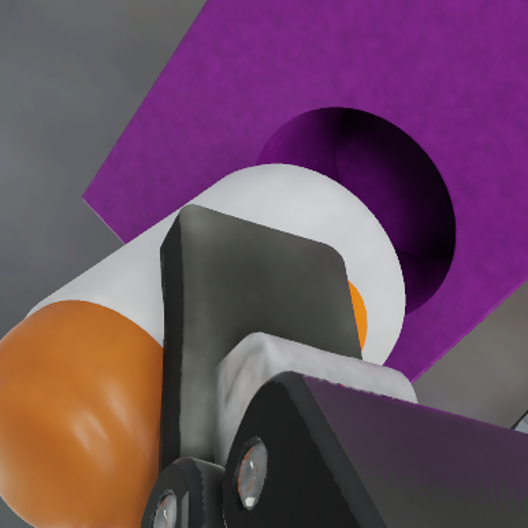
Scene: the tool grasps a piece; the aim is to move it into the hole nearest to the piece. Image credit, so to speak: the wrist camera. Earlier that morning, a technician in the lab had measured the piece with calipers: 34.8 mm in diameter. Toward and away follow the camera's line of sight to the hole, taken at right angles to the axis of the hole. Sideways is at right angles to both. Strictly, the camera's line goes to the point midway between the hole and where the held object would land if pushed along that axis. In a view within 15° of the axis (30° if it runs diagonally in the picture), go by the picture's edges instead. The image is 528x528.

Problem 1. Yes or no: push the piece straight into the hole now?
No. Move the piece 3 mm up in the image and 1 mm away from the camera. Then push it straight in.
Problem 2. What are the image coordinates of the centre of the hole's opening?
(347, 217)
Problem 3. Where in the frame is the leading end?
(300, 272)
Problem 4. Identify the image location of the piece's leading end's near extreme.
(382, 217)
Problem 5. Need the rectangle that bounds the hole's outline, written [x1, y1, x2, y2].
[250, 107, 455, 322]
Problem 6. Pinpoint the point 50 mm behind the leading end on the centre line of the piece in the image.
(83, 431)
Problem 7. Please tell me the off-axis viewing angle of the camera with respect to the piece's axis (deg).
37.5 degrees
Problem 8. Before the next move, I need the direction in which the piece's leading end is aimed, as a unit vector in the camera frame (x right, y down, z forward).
[0.61, -0.34, 0.71]
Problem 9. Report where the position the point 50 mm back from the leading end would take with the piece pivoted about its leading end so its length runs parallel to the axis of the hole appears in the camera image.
(80, 426)
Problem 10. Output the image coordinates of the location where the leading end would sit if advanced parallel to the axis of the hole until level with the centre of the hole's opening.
(361, 229)
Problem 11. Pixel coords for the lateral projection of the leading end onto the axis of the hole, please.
(285, 258)
